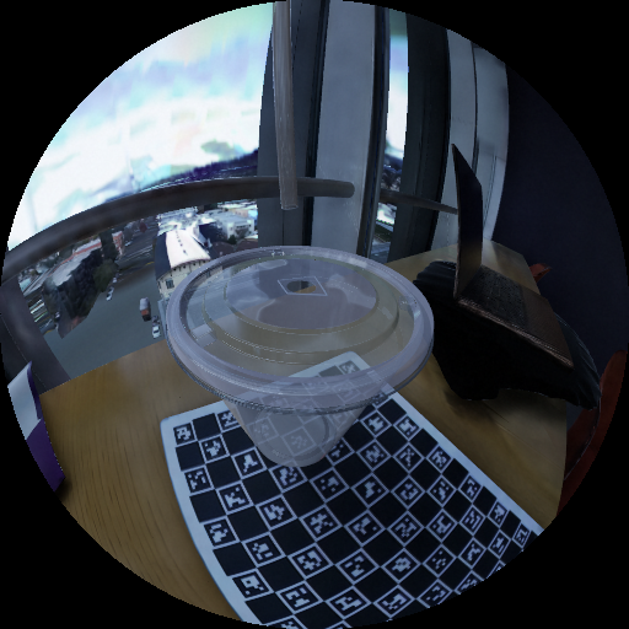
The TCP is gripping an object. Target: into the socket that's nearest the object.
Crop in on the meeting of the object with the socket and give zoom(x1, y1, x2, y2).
zoom(170, 100, 410, 340)
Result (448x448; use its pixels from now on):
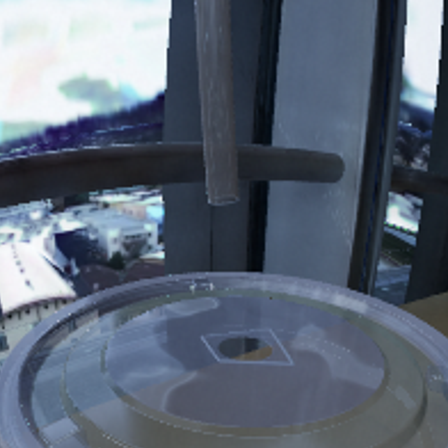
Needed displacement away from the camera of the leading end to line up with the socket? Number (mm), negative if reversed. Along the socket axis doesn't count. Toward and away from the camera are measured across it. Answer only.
-6
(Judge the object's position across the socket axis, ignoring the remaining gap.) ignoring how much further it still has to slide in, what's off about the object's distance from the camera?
it's too far
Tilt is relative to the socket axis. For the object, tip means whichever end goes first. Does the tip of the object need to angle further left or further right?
Further left
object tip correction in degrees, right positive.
-5
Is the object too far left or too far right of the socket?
left
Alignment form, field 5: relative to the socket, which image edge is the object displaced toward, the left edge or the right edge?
Left edge
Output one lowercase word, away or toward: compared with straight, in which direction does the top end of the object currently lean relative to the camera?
toward
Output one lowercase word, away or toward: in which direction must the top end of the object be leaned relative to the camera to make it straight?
away
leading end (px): (223, 200)
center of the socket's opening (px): (253, 344)
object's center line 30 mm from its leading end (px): (214, 46)
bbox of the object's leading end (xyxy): [207, 197, 239, 204]
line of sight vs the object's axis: 76°
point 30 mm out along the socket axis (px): (260, 194)
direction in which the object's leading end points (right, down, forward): [0.02, 0.73, 0.68]
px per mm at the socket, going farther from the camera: 2.2
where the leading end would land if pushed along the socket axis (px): (221, 332)
